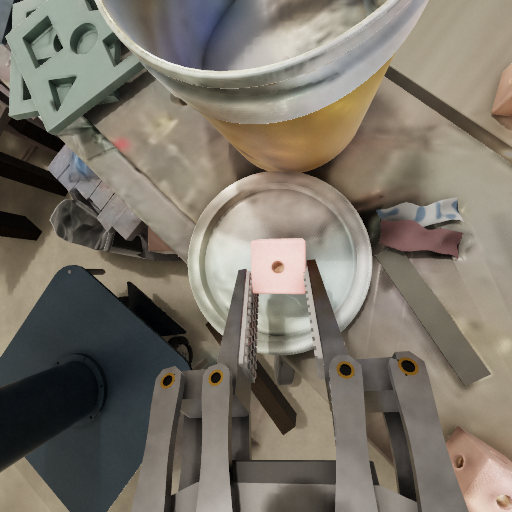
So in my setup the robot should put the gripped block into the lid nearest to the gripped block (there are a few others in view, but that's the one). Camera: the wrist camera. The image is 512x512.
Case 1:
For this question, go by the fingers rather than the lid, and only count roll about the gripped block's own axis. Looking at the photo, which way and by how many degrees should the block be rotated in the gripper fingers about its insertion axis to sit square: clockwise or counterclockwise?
counterclockwise, 7.7°

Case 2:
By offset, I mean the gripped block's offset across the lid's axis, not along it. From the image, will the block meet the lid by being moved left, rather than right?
Yes

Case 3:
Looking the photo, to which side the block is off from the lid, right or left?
Right

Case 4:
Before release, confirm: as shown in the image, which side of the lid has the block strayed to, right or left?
Right

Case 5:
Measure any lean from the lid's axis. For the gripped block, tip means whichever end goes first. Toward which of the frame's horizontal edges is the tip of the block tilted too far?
Toward the top edge

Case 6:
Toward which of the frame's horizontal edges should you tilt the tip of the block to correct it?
Toward the bottom edge

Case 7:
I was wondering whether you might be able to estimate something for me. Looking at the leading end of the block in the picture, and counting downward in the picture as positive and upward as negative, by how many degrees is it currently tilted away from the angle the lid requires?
-9.7°

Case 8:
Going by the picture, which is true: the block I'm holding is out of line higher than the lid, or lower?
lower
